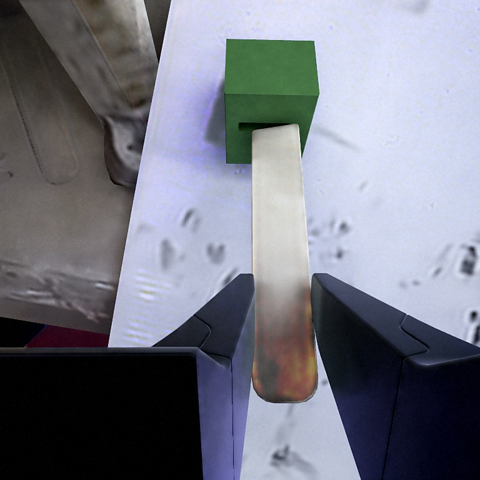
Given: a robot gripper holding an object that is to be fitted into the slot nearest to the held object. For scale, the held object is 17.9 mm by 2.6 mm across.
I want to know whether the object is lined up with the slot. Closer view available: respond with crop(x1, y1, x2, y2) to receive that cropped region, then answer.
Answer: crop(180, 90, 400, 310)
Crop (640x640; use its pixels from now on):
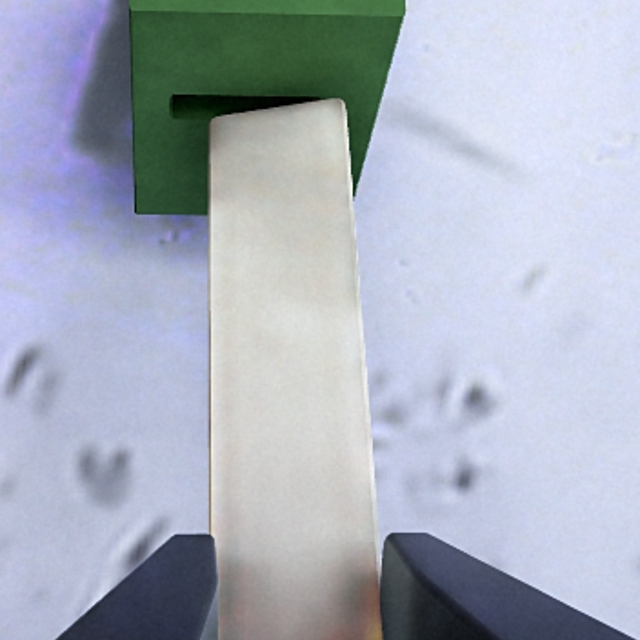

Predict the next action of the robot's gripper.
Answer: Tilt the object's rear end 3° away from the camera, pivoting on its leading end. Turn it 14° clockwise, as seen from its rear end. Move the object 4.1 mm left and 2.1 mm away from the camera. Then slide it straight in.

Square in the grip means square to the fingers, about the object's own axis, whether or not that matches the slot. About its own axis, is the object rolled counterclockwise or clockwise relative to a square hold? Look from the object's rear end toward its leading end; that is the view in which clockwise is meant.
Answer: Counterclockwise
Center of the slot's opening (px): (244, 108)
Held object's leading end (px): (276, 112)
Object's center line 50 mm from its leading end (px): (290, 455)
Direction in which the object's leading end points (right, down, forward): [0.01, -0.89, 0.46]
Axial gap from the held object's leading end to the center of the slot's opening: 2.7 mm
